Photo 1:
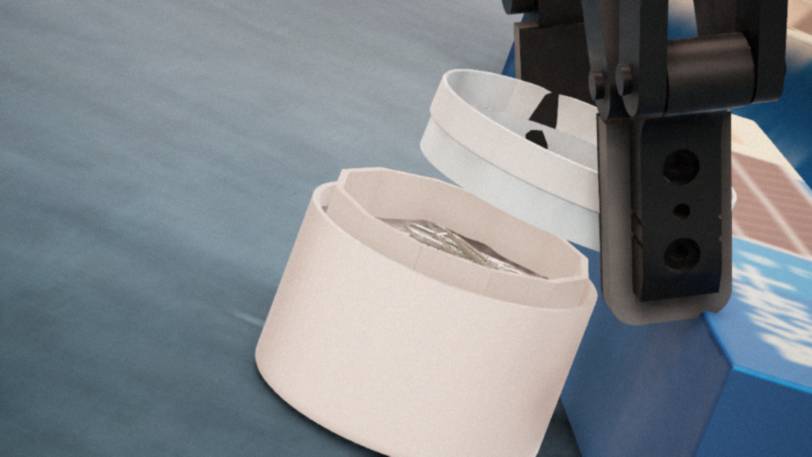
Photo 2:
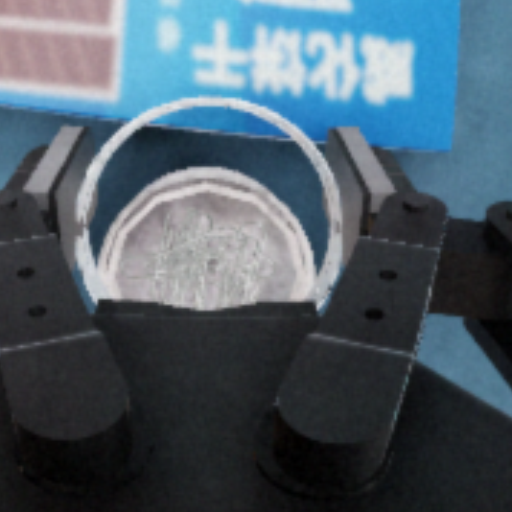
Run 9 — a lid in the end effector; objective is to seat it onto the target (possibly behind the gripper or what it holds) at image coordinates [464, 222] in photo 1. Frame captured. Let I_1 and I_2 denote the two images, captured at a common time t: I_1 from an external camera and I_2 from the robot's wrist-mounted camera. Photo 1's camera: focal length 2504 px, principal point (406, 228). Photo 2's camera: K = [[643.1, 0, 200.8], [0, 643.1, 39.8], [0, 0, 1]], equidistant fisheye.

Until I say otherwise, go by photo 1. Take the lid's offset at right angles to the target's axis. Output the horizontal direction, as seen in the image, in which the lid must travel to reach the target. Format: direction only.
left

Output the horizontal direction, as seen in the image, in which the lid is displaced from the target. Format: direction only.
right

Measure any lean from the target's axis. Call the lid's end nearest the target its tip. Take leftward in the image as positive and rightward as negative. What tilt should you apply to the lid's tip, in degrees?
-2°

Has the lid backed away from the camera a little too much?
Yes

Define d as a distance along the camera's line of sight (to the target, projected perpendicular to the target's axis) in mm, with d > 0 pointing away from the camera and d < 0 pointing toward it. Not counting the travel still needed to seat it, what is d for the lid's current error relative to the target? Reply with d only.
4.6
